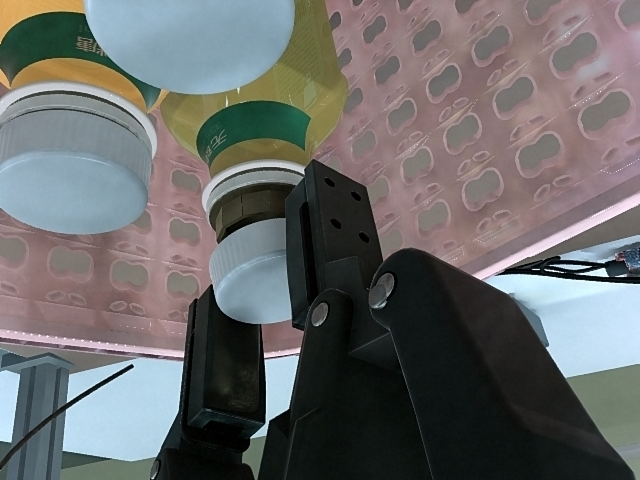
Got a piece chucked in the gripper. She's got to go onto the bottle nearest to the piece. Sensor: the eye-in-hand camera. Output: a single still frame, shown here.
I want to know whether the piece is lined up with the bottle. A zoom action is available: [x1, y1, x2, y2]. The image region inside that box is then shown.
[180, 160, 360, 340]
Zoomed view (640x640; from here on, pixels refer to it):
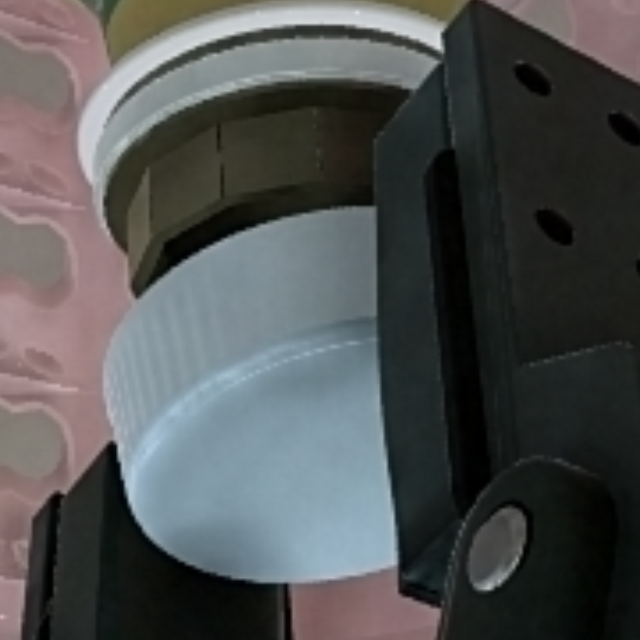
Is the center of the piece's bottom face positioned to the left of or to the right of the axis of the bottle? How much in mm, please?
right, 0.2 mm
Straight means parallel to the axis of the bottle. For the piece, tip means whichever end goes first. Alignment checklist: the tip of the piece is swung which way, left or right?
left
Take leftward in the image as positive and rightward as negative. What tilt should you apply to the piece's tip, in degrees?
-6°
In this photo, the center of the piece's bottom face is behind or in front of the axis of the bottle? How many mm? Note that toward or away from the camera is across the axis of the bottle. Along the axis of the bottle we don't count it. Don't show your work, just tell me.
in front, 2.7 mm
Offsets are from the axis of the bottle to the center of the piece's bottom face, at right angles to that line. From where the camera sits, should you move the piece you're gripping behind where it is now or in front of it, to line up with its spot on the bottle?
Behind
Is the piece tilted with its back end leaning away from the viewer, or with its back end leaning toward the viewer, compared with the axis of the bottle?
toward
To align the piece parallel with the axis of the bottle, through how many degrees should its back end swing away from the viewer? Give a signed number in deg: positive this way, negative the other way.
+9
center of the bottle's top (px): (313, 281)
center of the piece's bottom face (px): (322, 351)
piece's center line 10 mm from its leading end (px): (344, 442)
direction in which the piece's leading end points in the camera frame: [-0.25, -0.76, 0.60]
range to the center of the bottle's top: 18.4 cm
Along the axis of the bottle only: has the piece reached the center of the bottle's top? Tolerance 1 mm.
no
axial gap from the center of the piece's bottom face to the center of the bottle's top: 8.8 mm
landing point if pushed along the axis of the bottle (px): (313, 266)
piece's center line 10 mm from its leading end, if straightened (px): (332, 452)
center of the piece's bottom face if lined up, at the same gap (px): (321, 365)
